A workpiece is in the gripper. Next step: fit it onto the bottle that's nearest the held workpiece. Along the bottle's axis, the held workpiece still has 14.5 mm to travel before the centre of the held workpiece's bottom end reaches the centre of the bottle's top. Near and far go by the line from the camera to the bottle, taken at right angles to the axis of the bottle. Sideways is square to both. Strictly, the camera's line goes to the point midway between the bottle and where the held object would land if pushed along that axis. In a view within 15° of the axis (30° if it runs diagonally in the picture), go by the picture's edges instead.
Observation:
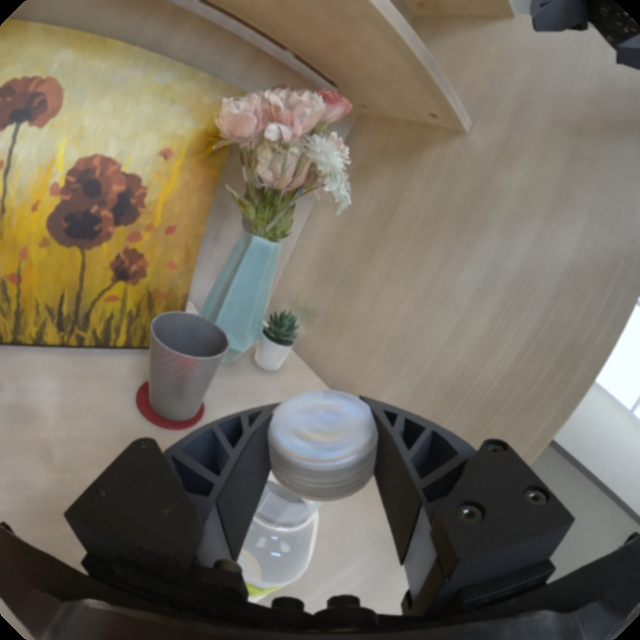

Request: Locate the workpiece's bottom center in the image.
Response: (323, 458)
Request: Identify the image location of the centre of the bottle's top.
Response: (294, 471)
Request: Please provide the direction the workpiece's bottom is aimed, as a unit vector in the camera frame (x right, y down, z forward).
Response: [0.00, 0.92, 0.39]
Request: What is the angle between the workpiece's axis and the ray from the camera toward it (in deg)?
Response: 40.3
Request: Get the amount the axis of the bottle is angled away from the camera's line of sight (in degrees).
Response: 43.1
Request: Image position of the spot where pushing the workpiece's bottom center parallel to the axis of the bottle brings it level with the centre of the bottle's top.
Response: (308, 479)
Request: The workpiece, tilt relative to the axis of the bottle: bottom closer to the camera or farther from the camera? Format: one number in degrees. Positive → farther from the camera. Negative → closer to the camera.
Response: 12.3
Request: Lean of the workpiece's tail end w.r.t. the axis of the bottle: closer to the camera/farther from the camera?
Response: Closer
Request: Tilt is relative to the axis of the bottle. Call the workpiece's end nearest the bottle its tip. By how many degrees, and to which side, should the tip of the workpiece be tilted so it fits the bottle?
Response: 22.0° to the left
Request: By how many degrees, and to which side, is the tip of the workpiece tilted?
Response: 22.0° to the right
